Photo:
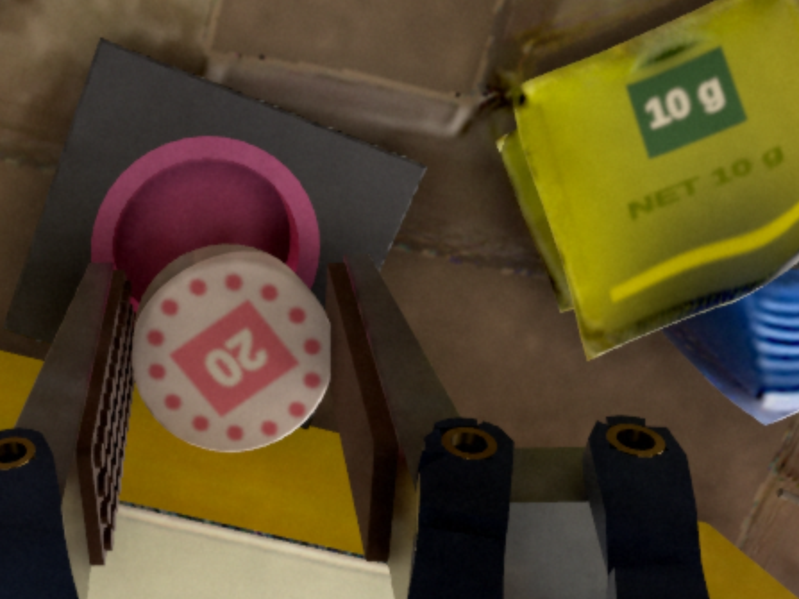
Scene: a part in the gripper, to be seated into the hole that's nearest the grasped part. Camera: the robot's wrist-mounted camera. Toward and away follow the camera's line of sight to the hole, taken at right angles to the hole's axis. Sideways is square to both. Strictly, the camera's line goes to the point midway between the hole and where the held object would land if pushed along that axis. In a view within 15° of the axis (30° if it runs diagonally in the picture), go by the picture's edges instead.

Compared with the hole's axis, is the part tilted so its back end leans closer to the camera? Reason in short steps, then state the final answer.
Leading end at (225, 335)
10 mm back along its center line: (230, 350)
If it were straight, that would be at (231, 353)
The difference has a component of 3.2 px closer to the camera
At about 5.24 px/mm, that's 3.2 / 5.24 = 0.6 mm
Its back end leans asin(0.6 / 10) = 3° that way, so its leading end points farther from the camera
Answer: yes
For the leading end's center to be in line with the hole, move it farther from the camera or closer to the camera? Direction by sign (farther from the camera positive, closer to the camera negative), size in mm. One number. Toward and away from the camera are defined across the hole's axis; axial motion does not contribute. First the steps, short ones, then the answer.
Leading end at (225, 335), hole at (206, 252)
Gap along the axis ≈ 9.1 mm
Pushed straight in, it lands at (220, 320)
Its miss has a component of 68.3 px farther from the camera
Scale that way ≈ 4.89 px/mm
Offset = 68.3 / 4.89 = 14.0 mm
Answer: -14.0
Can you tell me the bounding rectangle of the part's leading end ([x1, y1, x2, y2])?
[133, 244, 316, 421]
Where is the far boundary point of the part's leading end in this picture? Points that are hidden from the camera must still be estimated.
(256, 416)
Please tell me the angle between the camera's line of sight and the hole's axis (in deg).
15
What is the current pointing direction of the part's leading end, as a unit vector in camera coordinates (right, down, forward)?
[-0.04, -0.26, 0.97]
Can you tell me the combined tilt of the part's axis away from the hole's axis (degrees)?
3
